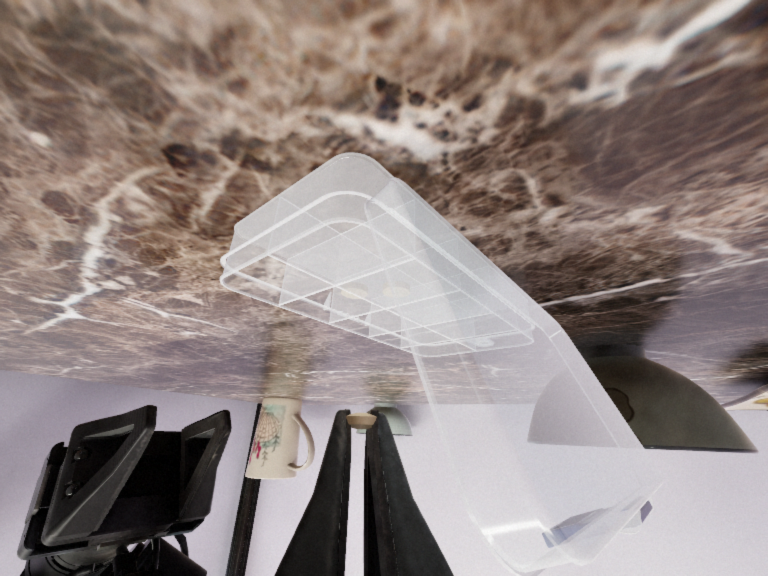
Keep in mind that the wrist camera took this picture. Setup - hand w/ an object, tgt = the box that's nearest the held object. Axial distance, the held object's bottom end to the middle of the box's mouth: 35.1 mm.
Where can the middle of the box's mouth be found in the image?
(376, 324)
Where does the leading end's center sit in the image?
(361, 412)
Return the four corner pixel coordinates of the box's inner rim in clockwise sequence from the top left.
(330, 323), (385, 309), (421, 326), (368, 336)
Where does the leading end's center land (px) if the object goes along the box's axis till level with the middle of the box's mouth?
(367, 322)
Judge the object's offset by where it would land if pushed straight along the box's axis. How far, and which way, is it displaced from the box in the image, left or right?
3.8 mm left
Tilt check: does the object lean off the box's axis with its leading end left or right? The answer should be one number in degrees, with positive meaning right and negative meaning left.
-1
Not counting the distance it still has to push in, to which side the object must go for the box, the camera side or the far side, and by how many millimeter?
To the far side, 2.4 mm.
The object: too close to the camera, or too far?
Too close
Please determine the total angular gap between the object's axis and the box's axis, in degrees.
1°
